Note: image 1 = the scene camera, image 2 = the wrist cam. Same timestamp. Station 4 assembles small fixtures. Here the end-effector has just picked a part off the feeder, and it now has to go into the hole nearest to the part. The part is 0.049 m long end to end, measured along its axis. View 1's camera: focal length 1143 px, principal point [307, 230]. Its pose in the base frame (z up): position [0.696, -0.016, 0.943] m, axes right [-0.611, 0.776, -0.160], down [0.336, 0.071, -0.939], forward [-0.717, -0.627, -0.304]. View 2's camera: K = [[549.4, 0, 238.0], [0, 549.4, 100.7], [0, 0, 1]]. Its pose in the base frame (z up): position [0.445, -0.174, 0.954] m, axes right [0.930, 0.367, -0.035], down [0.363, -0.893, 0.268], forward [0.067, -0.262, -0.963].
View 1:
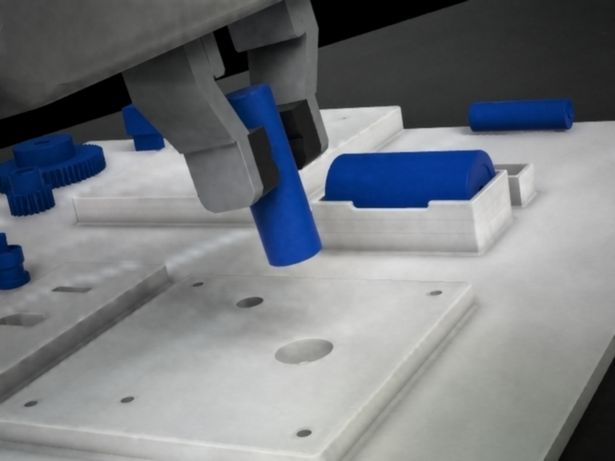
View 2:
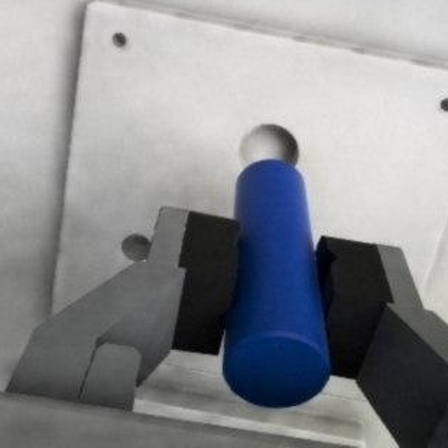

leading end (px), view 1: [296, 256]
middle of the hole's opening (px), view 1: [303, 350]
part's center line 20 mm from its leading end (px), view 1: [274, 190]
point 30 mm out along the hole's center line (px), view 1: [286, 254]
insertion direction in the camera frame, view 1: [0.16, 0.94, 0.30]
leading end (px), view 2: [270, 188]
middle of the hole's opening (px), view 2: [267, 153]
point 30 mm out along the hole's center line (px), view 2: [270, 200]
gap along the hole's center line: 0.0295 m
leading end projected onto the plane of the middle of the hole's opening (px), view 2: [268, 144]
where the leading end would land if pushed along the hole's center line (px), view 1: [312, 350]
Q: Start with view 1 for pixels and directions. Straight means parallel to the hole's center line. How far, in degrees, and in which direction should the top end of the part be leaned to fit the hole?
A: 8° to the right
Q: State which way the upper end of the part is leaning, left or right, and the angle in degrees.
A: Left, 8 degrees
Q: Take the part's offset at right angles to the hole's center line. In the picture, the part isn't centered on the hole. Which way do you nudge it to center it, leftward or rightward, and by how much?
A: Leftward, 2.6 mm
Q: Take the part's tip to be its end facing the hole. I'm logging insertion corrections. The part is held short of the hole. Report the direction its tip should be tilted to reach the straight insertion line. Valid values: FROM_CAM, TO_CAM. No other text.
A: FROM_CAM
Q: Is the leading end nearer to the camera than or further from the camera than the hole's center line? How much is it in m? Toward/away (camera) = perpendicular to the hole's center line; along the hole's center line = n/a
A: 0.0010 m nearer
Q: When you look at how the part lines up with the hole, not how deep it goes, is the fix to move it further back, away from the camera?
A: Yes
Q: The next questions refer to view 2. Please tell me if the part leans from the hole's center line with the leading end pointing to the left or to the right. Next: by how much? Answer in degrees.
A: 1 degree right
